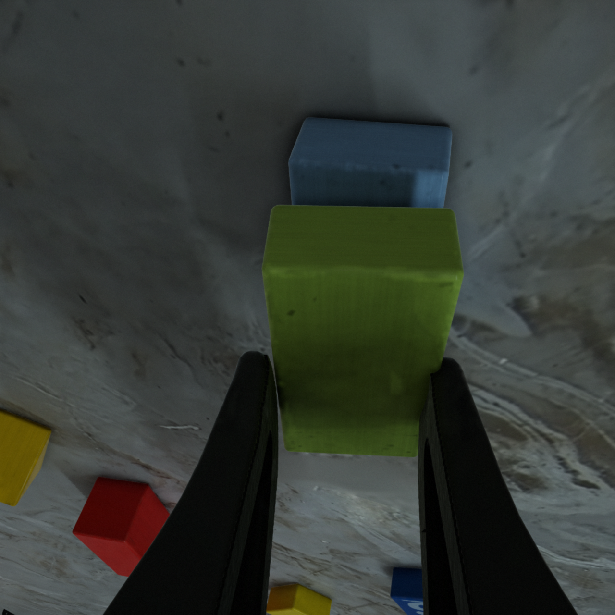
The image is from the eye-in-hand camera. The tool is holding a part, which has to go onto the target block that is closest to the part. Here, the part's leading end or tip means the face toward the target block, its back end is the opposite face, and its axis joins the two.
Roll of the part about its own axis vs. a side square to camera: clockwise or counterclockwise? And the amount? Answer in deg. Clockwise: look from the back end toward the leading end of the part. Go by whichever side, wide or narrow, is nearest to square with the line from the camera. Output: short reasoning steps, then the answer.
Across its leading end, its midline runs from (282, 316) to (431, 320)
Square to the camera, that would run from (282, 317) to (431, 319)
So it's rolled about 1° clockwise
So: 1° clockwise

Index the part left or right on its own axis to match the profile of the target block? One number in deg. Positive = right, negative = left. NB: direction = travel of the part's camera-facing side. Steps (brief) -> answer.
Across its leading end, its midline runs from (282, 316) to (431, 320)
Matched to the target block, that would run from (282, 317) to (431, 319)
So it's rolled about 1° right
So: -1

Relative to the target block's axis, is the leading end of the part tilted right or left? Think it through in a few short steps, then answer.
Leading end at (356, 318)
10 mm back along its center line: (355, 360)
If it were straight, that would be at (347, 358)
The difference has a component of 7.7 px right
At about 5.4 px/mm, that's 7.7 / 5.4 = 1.4 mm
Its back end leans asin(1.4 / 10) = 8° that way, so its leading end points left
So: left

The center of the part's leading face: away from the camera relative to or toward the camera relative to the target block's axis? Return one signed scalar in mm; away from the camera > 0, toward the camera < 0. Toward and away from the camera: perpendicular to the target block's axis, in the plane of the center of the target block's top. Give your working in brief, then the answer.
Leading end at (356, 318), target block at (362, 283)
Gap along the axis ≈ 12.1 mm
Pushed straight on, it lands at (365, 275)
Its miss has a component of 9.0 px toward the camera
Scale that way ≈ 3.26 px/mm
Offset = 9.0 / 3.26 = 2.8 mm
So: -2.8

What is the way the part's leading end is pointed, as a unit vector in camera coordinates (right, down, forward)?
[0.06, -0.76, 0.64]

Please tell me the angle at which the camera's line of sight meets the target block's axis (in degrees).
47
